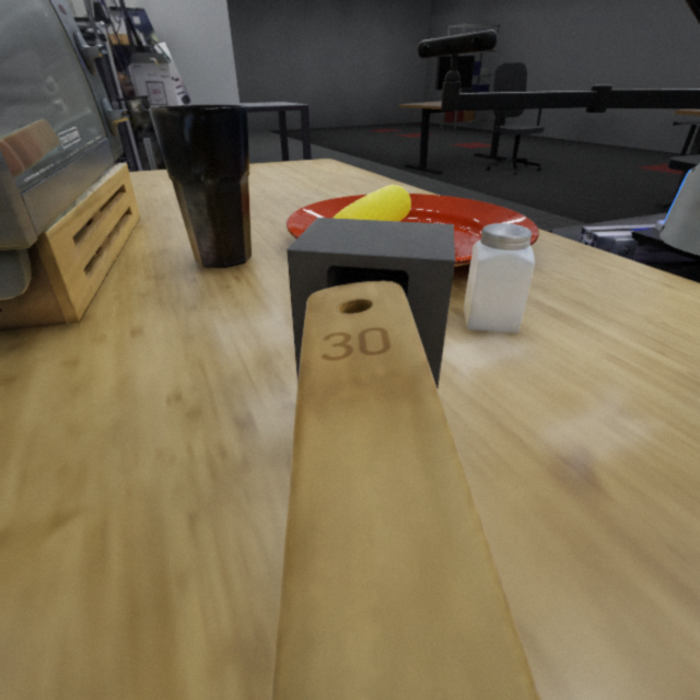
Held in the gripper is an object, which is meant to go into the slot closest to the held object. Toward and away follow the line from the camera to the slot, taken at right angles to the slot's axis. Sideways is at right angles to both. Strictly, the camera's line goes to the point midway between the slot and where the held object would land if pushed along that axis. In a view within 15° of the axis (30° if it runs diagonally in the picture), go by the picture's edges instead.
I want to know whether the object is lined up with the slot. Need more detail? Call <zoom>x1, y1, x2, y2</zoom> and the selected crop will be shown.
<zoom>90, 190, 450, 550</zoom>
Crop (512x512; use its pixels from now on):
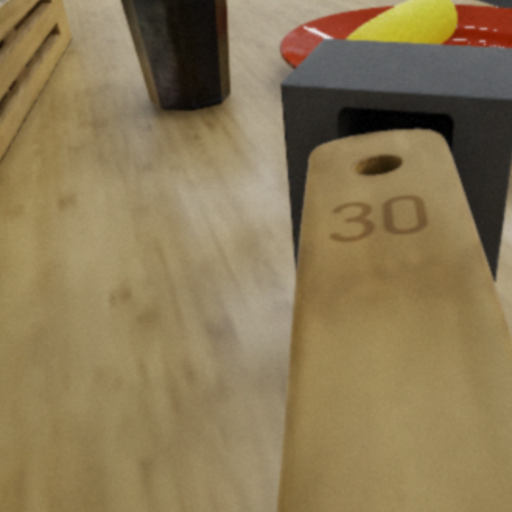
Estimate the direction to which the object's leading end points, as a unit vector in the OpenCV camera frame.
[-0.03, -0.50, 0.86]
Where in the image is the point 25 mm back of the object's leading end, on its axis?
x=384, y=216
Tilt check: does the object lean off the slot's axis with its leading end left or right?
Left
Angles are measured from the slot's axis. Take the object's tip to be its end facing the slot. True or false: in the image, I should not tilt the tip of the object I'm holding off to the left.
True
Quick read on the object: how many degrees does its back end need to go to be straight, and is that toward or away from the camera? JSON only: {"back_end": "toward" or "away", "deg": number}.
{"back_end": "away", "deg": 6}
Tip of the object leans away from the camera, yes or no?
Yes
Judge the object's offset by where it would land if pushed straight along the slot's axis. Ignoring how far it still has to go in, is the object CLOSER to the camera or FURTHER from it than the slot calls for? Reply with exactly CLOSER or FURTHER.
CLOSER
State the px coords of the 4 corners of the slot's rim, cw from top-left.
x=336, y=106, x=454, y=114, x=451, y=161, x=338, y=152
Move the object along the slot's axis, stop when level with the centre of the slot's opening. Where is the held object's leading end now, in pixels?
x=392, y=116
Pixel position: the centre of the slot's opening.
x=394, y=134
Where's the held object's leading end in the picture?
x=377, y=151
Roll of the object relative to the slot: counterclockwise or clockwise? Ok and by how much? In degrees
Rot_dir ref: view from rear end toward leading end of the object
8° counterclockwise
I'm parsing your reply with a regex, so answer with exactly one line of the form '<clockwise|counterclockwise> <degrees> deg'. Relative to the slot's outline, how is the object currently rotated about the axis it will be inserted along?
counterclockwise 8 deg
